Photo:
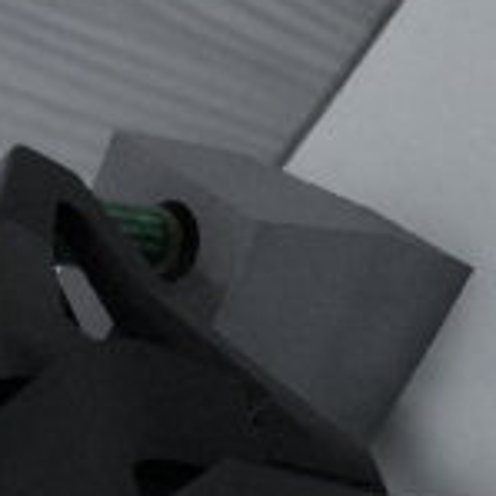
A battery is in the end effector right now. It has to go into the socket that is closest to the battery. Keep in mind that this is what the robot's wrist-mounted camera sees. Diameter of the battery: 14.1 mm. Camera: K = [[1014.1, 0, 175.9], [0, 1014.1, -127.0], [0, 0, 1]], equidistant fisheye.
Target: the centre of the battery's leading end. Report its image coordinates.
[156, 241]
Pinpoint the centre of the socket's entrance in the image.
[168, 242]
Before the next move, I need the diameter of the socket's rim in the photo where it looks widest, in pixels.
84
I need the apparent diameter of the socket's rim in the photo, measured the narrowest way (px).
59
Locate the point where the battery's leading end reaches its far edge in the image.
[129, 238]
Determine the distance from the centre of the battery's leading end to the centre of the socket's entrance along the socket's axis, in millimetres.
3.7
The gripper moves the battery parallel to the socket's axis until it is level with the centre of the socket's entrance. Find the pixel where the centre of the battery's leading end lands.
[169, 242]
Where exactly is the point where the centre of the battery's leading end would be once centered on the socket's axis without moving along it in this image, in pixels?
[155, 240]
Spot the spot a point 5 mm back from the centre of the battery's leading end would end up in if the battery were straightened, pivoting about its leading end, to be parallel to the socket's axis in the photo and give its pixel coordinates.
[138, 239]
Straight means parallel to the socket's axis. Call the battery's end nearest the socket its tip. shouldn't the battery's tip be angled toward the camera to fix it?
yes
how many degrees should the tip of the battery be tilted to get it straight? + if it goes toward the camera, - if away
+9°
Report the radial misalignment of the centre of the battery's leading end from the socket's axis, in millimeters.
0.2
